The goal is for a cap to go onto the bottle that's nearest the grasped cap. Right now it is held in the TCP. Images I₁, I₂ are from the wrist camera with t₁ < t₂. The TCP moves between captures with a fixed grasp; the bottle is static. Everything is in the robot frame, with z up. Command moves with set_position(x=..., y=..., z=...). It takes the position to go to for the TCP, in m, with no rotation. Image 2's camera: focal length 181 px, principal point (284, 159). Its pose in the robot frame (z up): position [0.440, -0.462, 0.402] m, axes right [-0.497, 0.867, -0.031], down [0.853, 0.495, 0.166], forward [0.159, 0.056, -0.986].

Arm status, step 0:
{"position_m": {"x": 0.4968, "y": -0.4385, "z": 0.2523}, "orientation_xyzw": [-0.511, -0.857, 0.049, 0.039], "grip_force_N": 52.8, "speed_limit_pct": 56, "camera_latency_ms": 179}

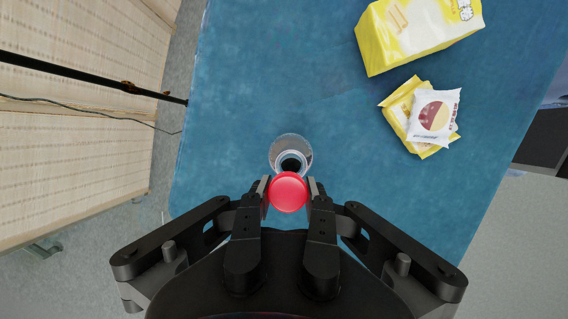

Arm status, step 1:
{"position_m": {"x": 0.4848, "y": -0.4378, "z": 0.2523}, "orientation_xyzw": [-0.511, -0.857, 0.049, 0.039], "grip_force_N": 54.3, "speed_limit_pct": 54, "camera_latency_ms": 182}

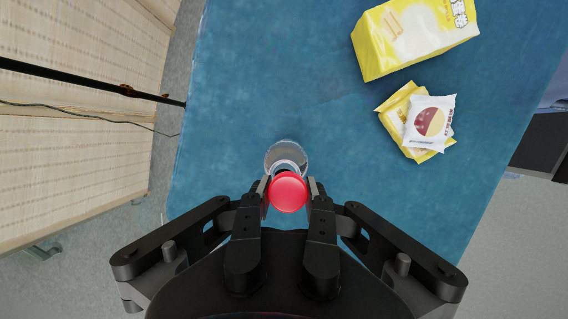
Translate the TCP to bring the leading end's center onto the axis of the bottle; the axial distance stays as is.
set_position(x=0.4841, y=-0.4423, z=0.2523)
